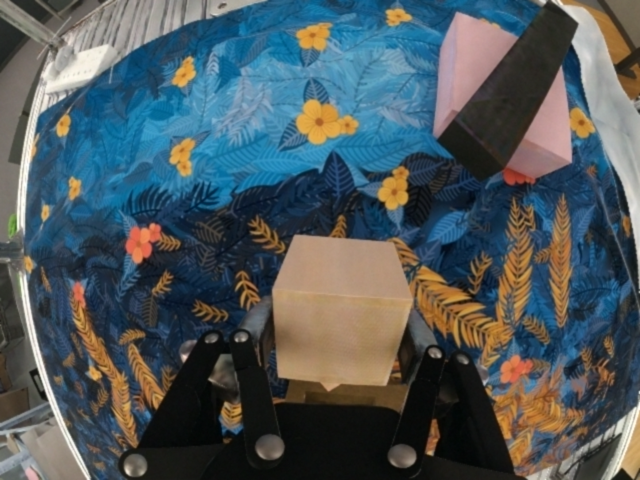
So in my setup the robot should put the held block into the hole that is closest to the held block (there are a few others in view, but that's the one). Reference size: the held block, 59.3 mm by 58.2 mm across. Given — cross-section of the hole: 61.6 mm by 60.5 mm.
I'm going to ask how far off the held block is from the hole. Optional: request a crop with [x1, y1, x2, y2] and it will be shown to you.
[170, 160, 490, 480]
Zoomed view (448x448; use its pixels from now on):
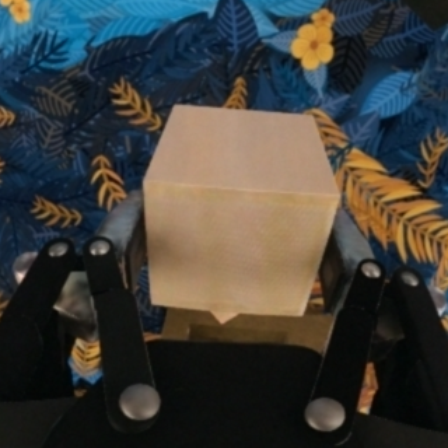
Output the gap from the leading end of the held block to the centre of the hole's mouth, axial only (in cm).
8.4
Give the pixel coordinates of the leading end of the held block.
(230, 261)
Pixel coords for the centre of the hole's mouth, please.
(235, 367)
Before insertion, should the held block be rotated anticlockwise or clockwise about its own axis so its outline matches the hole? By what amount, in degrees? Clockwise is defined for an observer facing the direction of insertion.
1° clockwise
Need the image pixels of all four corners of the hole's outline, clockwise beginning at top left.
(189, 323), (287, 331), (290, 415), (173, 406)
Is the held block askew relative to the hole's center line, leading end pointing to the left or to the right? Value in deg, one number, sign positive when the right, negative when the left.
-1
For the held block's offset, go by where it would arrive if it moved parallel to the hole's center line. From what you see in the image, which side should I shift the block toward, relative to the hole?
The right
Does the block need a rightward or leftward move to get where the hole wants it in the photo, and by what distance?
Rightward, 10 mm
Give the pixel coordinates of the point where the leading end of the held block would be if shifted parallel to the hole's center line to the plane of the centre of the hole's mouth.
(218, 360)
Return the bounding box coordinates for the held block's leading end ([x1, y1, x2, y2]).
[150, 213, 302, 316]
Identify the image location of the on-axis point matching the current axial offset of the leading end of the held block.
(252, 269)
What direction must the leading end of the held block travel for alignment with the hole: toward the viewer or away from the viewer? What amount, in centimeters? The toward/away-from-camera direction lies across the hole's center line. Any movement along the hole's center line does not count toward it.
0.4 cm toward
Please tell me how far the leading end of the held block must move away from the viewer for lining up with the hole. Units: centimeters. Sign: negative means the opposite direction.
-0.4
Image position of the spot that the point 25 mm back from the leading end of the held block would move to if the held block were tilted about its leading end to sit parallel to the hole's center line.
(235, 216)
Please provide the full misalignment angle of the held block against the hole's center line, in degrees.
2
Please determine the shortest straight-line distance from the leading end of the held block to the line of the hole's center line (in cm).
1.1
